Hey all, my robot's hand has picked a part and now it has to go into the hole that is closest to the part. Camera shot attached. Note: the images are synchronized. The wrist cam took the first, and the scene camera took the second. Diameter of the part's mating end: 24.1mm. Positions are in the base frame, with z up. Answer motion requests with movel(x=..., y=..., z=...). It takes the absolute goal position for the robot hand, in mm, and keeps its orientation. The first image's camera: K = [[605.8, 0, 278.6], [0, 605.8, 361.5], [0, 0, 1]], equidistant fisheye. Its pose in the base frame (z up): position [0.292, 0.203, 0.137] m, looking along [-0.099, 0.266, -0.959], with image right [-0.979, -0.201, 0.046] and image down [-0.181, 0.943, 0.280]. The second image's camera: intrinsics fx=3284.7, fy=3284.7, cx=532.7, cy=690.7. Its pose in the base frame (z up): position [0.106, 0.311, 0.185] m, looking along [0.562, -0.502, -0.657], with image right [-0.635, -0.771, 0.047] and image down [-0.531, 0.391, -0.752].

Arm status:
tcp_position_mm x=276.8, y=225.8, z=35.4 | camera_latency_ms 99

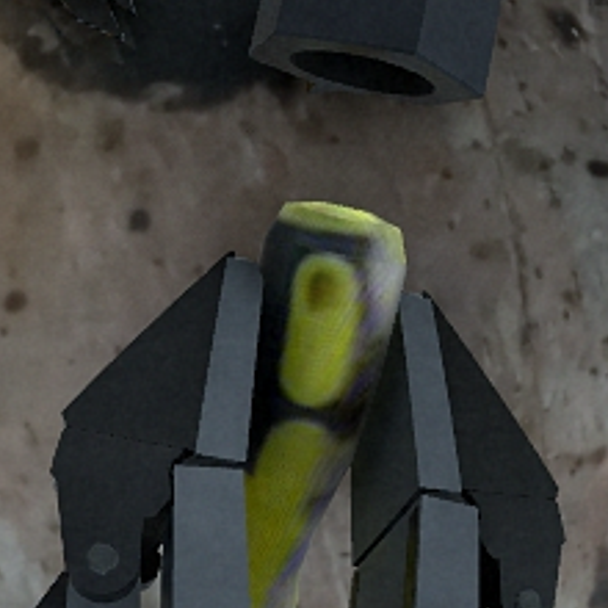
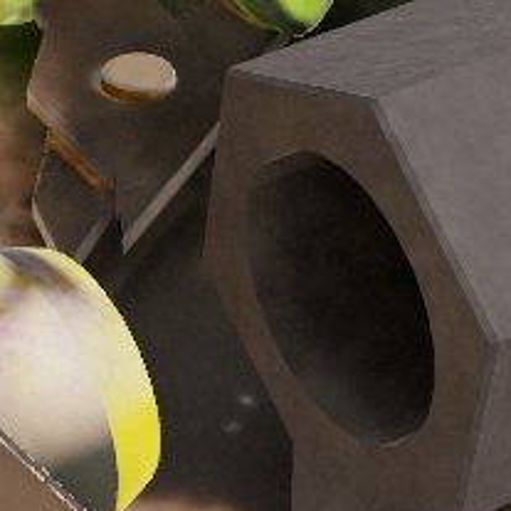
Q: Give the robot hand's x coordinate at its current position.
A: 276.8 mm
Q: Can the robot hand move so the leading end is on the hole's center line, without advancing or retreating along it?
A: movel(x=278.0, y=225.8, z=31.3)
